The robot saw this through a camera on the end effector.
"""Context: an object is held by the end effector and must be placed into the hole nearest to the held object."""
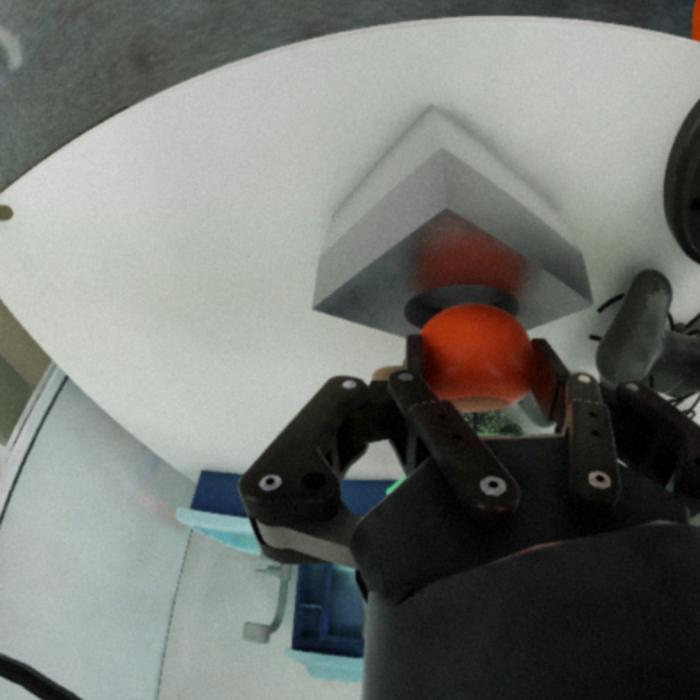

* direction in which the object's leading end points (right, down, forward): [0.04, -0.91, 0.41]
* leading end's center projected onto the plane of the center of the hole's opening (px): (471, 315)
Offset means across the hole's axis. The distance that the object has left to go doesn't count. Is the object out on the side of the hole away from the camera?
Yes
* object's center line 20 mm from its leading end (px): (473, 355)
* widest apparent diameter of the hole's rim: 116 px
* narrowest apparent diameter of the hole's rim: 50 px
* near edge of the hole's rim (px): (459, 284)
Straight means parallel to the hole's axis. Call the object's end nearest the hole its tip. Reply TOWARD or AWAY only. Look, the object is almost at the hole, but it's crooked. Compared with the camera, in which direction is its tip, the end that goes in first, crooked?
AWAY
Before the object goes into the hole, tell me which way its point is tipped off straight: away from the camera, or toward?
Away
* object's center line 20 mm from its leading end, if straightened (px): (473, 355)
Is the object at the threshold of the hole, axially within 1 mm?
yes
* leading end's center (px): (471, 317)
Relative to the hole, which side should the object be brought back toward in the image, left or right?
Left
